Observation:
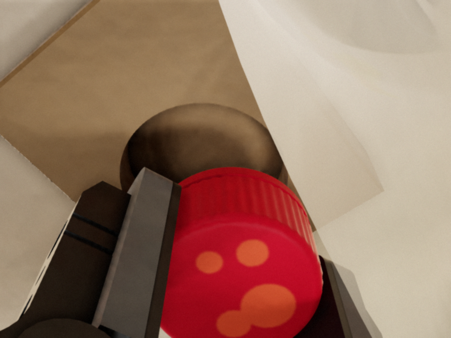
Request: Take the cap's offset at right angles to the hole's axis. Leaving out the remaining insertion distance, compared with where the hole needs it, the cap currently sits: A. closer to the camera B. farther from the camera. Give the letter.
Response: B
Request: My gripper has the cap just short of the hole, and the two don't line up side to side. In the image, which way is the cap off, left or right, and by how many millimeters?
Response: Right, 5 mm
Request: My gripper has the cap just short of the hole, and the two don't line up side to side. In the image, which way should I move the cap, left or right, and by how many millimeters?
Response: Left, 5 mm
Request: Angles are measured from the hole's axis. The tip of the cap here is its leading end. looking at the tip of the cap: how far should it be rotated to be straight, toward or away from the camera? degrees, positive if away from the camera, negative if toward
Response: -4.1°
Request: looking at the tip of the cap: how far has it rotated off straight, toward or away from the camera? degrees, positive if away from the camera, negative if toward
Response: +4.1°
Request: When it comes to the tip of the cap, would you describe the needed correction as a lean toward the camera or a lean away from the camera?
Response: Toward
